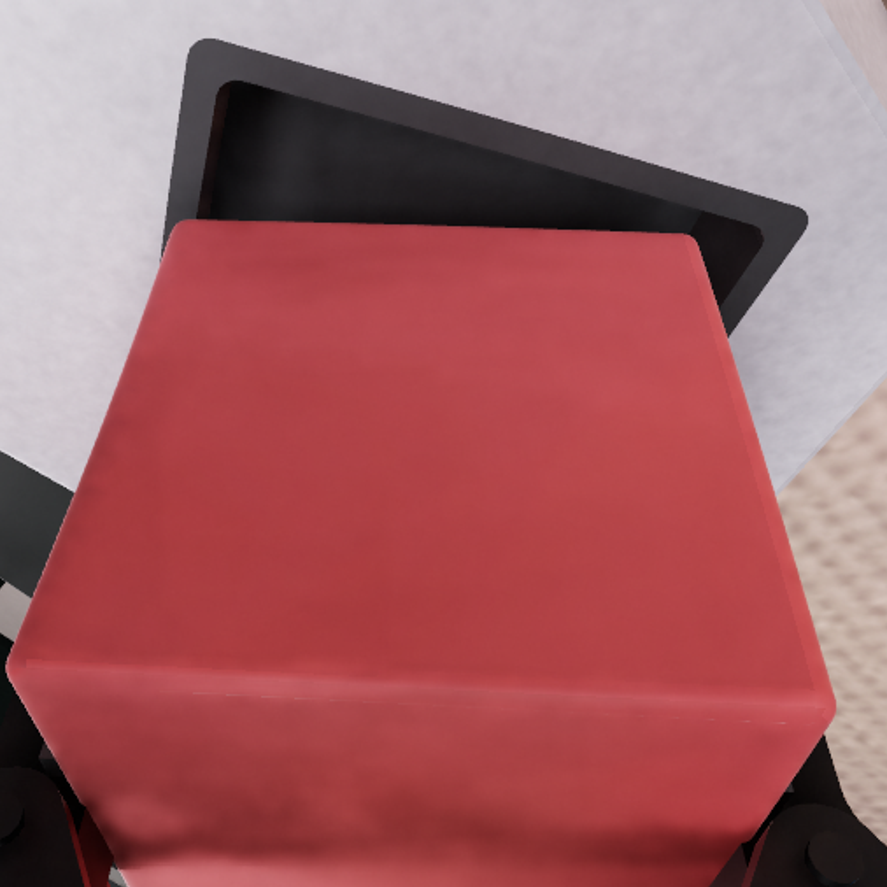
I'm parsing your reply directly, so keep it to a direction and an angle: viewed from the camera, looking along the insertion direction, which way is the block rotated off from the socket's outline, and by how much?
counterclockwise 15°
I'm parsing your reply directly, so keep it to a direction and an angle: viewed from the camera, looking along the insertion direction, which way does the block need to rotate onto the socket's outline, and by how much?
clockwise 15°
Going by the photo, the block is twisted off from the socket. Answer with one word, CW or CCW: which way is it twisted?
CCW
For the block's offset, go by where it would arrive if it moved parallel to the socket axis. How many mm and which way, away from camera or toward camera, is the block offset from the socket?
6.3 mm away from the camera.
